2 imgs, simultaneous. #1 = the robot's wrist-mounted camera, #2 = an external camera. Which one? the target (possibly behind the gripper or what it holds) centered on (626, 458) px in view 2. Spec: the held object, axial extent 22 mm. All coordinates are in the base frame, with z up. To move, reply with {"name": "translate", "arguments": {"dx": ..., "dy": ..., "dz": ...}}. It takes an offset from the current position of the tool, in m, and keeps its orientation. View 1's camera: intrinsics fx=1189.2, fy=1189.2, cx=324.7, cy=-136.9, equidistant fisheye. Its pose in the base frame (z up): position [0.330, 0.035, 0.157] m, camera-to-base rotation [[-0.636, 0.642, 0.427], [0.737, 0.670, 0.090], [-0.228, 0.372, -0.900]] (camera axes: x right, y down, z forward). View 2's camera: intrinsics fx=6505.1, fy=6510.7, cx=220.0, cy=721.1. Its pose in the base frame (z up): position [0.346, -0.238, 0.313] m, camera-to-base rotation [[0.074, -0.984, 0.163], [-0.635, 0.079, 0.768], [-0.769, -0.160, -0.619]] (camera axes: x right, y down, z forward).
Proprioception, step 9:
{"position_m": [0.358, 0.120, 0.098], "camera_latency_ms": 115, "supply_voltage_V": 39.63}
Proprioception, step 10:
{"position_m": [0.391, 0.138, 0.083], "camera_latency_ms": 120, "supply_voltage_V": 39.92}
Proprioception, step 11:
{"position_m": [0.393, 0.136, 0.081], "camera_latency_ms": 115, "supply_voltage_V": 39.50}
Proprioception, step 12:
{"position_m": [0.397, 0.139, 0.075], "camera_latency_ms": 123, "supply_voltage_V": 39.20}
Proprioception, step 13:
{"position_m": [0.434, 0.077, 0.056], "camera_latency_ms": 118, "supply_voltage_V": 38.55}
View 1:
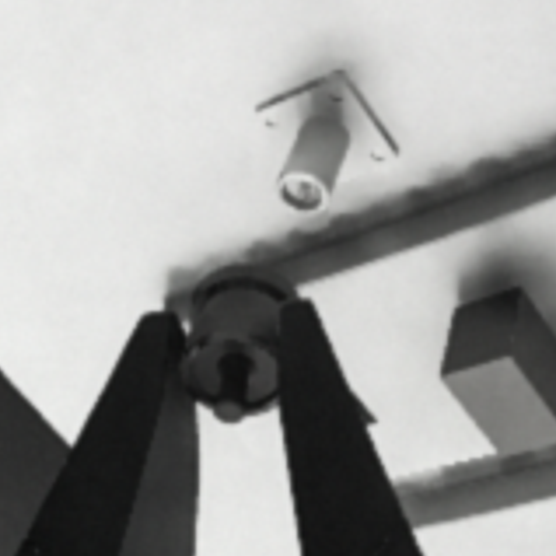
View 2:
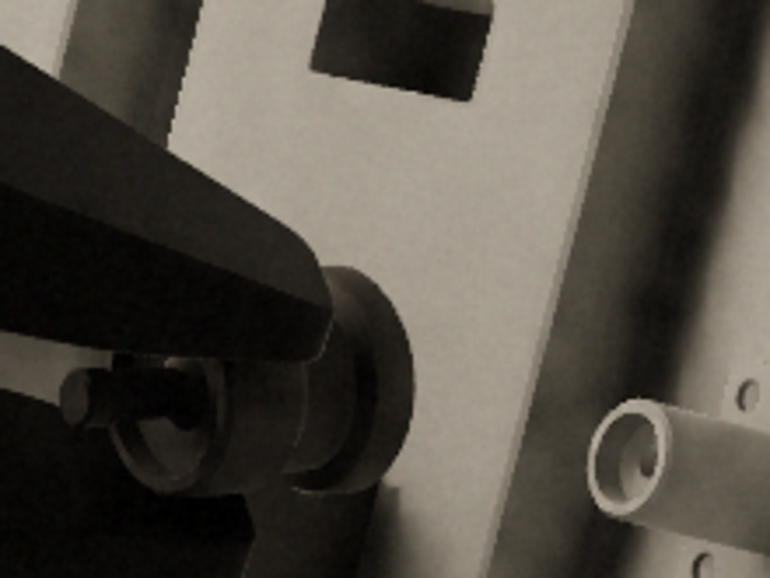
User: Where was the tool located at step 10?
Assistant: [0.391, 0.138, 0.083]

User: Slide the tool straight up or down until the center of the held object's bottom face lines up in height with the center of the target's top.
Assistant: {"name": "translate", "arguments": {"dx": 0.000, "dy": 0.000, "dz": -0.026}}

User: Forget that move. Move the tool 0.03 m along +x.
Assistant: {"name": "translate", "arguments": {"dx": 0.030, "dy": 0.000, "dz": 0.000}}
